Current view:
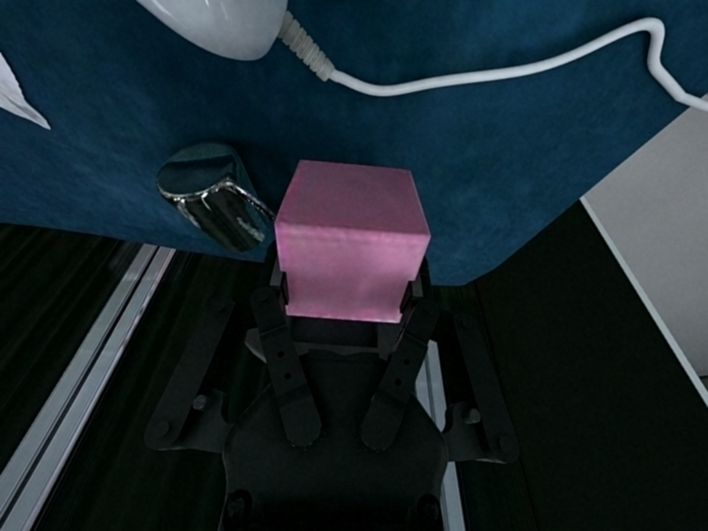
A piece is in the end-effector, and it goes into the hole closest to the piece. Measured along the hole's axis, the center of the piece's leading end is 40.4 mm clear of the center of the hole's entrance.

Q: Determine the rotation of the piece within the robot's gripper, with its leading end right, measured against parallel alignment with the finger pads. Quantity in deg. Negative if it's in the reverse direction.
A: 0

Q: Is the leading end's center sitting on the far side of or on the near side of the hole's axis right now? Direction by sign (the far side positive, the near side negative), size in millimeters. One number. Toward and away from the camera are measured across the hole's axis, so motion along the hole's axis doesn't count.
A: +1

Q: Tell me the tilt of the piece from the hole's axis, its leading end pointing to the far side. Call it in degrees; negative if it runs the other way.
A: -13

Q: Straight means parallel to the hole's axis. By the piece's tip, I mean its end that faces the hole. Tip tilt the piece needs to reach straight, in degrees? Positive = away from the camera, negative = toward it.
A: +13°

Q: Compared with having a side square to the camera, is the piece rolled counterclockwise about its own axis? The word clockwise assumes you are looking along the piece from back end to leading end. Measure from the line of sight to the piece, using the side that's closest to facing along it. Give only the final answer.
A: Yes
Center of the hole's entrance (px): [335, 303]
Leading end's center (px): [345, 279]
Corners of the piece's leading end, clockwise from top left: [303, 244], [390, 251], [399, 323], [286, 315]
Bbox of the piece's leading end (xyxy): [286, 244, 399, 323]
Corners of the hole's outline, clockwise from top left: [299, 265], [377, 272], [377, 348], [285, 341]
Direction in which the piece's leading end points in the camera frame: [-0.10, 0.72, 0.69]
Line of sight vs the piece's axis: 43°
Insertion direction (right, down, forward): [-0.09, 0.55, 0.83]
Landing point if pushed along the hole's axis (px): [342, 303]
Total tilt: 13°
